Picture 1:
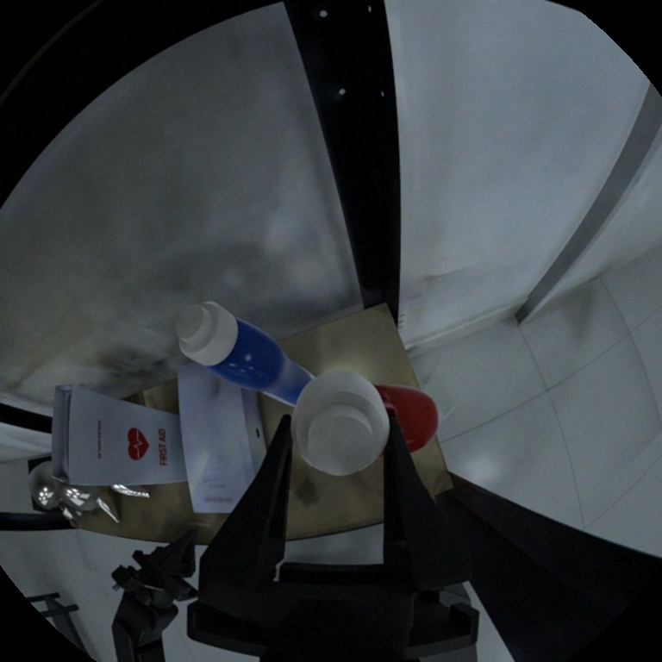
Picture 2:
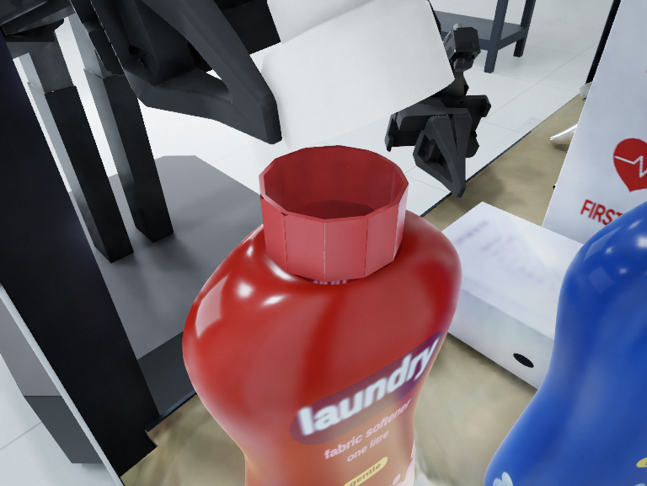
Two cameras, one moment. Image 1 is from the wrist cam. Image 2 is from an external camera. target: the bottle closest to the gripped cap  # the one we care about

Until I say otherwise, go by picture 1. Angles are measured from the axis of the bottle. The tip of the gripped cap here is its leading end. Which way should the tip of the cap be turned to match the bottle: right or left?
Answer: Right
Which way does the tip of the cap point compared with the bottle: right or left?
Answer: Left
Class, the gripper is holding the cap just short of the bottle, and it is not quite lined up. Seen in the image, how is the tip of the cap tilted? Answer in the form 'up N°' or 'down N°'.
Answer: up 27°
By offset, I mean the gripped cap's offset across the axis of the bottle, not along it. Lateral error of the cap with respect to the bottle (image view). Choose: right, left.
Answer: Left
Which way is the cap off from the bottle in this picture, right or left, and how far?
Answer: Left, 11 mm
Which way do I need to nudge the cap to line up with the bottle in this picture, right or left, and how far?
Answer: Right, 11 mm
